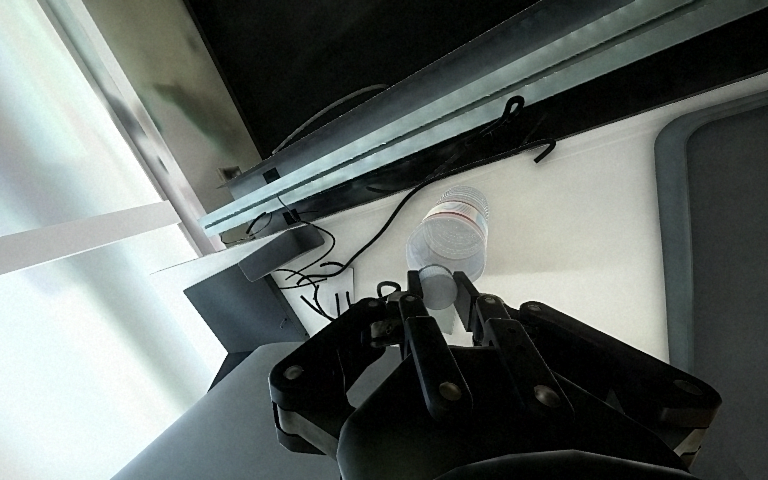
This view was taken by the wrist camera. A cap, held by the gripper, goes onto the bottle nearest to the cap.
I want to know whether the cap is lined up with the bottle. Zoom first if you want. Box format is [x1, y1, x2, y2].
[390, 230, 490, 330]
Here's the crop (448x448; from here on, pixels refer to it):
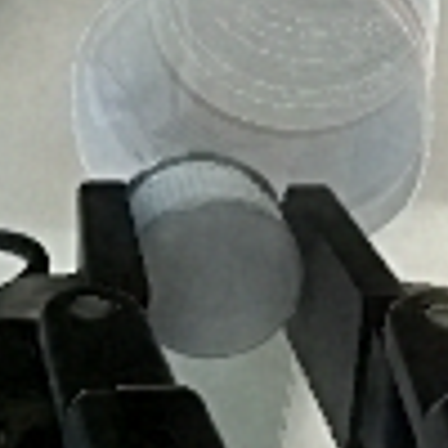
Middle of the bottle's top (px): (205, 205)
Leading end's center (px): (195, 233)
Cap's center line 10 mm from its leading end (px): (206, 261)
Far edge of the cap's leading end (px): (171, 310)
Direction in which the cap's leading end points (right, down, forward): [0.04, -0.25, 0.97]
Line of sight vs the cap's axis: 25.8 deg
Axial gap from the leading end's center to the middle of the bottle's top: 8.4 mm
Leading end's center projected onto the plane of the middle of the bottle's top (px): (206, 205)
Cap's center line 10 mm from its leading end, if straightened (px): (181, 268)

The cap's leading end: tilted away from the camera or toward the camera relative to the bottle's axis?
Away

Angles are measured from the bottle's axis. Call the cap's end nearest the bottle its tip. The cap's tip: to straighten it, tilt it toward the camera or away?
Toward, by 14.5°.

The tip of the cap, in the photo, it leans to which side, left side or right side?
left

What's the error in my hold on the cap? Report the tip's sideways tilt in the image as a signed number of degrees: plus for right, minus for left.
-16.7°
